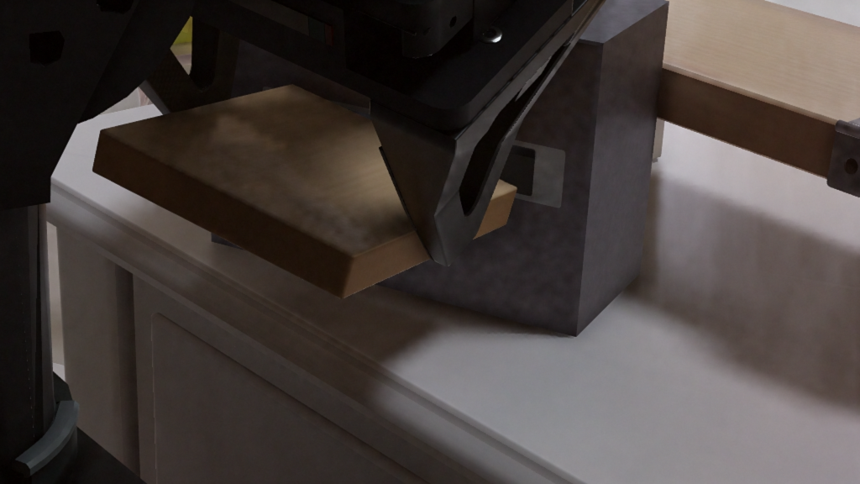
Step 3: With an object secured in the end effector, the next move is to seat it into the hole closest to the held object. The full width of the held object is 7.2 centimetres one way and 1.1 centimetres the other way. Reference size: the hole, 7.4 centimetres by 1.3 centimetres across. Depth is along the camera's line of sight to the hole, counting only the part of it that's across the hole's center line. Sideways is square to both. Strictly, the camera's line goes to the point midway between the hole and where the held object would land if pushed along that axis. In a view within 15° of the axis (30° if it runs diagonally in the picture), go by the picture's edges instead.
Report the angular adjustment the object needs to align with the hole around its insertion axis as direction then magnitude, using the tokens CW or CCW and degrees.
CCW 11

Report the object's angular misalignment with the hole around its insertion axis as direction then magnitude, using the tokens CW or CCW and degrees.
CW 11

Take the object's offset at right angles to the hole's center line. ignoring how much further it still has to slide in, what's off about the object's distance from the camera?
it's too far

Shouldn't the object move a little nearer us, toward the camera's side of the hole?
Yes

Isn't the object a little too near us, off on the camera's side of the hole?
No

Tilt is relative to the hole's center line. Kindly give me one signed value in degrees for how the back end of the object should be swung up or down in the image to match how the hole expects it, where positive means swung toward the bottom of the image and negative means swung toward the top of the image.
+7°

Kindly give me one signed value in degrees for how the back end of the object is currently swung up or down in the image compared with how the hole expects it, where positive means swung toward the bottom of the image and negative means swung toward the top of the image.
-7°

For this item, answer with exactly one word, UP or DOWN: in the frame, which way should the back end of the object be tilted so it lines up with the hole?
DOWN
